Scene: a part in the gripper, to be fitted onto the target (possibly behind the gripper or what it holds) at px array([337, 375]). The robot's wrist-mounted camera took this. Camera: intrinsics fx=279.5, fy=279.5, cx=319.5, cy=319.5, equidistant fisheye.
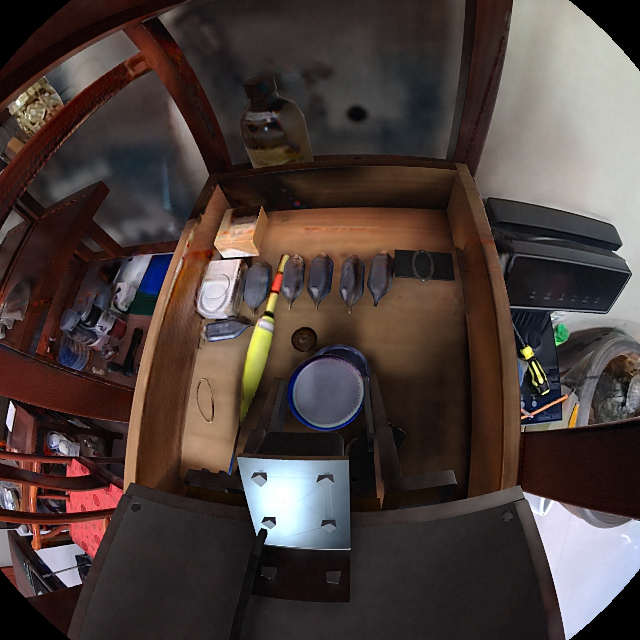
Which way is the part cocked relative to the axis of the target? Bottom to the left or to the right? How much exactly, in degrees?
2 degrees left

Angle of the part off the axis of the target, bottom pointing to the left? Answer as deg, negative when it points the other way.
2

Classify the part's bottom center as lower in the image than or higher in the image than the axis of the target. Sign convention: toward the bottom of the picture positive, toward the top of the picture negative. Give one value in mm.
14.4

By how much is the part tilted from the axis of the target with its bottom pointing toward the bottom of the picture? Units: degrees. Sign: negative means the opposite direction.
5

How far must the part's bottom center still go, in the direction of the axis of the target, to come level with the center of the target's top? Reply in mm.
Unclear when looking along the axis: probably 4 to 24 mm. A look from the side would help.

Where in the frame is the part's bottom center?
(326, 392)

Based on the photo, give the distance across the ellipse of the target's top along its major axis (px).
66

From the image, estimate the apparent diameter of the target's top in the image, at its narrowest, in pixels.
63

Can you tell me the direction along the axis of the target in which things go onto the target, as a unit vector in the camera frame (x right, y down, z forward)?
[0.15, 0.38, 0.91]

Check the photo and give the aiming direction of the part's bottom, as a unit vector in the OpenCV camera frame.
[0.11, 0.46, 0.88]

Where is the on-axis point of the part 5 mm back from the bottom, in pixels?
(325, 390)
